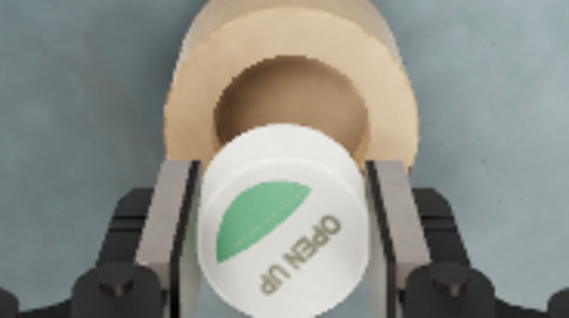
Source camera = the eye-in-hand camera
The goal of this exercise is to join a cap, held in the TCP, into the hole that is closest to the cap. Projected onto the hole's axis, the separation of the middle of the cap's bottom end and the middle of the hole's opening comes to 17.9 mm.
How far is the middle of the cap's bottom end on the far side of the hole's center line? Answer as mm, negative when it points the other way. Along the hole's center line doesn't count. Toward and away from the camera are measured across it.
6
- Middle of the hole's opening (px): [290, 131]
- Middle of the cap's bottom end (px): [282, 203]
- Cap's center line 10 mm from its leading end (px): [283, 231]
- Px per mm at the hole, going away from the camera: 4.7
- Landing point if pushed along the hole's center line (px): [282, 161]
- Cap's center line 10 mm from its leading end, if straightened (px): [283, 231]
